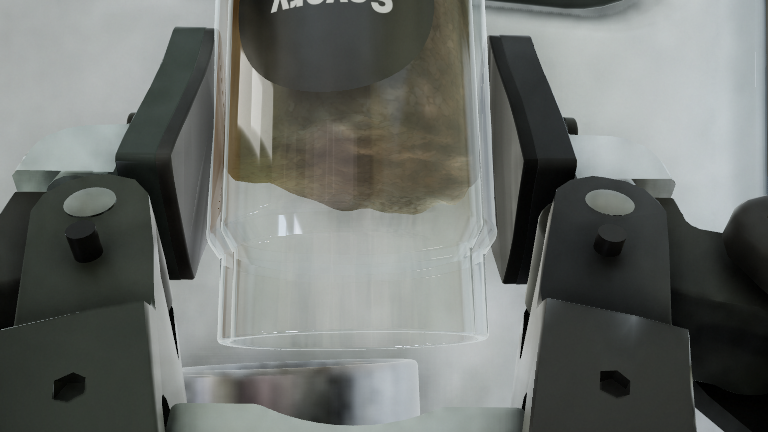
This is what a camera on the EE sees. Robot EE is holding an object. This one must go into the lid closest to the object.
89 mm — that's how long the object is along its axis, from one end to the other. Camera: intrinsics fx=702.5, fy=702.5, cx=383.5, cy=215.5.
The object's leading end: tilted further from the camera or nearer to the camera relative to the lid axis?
nearer
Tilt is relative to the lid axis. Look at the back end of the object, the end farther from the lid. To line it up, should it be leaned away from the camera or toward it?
Toward it
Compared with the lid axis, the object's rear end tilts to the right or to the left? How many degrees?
1° right
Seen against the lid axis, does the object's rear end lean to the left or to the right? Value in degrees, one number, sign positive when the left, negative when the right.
-1
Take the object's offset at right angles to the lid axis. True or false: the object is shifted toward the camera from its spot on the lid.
True
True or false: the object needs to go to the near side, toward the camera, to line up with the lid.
False
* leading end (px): (354, 342)
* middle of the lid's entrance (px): (293, 364)
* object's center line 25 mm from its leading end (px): (352, 177)
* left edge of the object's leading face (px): (218, 344)
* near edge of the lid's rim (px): (288, 368)
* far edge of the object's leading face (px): (349, 349)
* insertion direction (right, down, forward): [0.04, 0.98, -0.17]
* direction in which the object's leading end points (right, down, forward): [0.02, 0.97, -0.24]
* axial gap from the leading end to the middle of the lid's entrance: 3.5 mm
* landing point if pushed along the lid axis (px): (355, 367)
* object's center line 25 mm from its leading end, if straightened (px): (349, 174)
